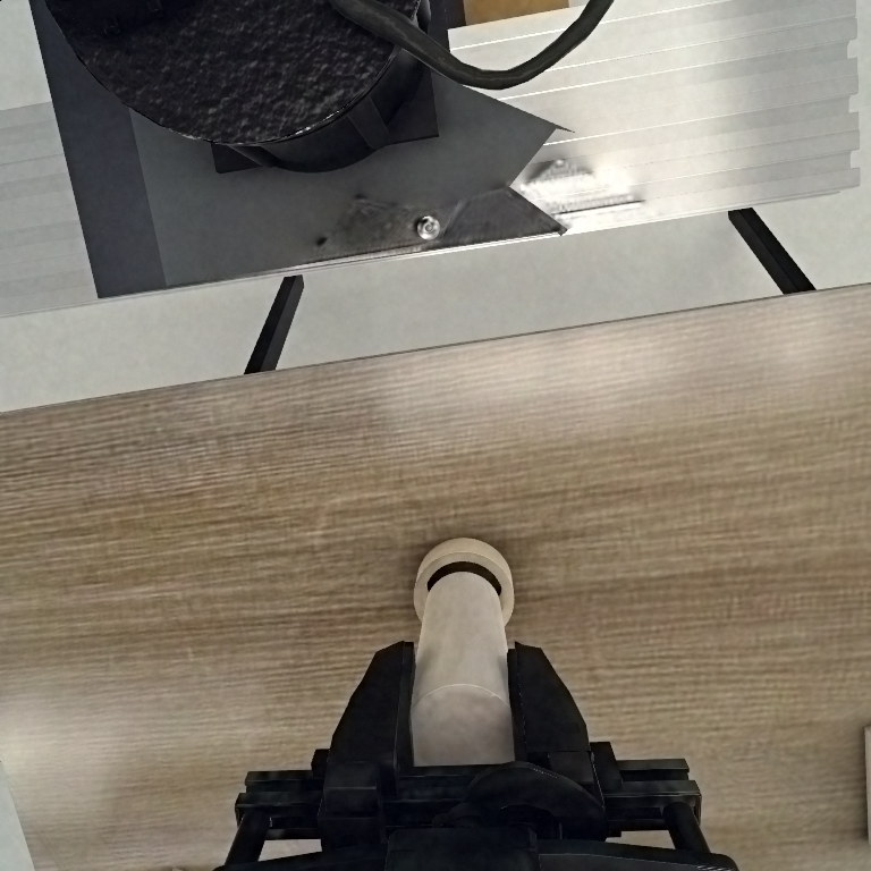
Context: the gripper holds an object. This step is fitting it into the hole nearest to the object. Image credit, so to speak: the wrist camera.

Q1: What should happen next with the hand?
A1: Swing the object's rear end 7° away from the camera, pivoting on its leading end. Then push it straight in.
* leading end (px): [462, 607]
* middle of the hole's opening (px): [463, 599]
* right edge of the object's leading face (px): [500, 609]
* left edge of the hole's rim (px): [423, 597]
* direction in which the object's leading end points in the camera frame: [0.05, -0.08, 1.00]
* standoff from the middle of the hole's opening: 7.9 mm
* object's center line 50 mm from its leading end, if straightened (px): [459, 681]
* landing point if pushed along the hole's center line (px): [463, 598]
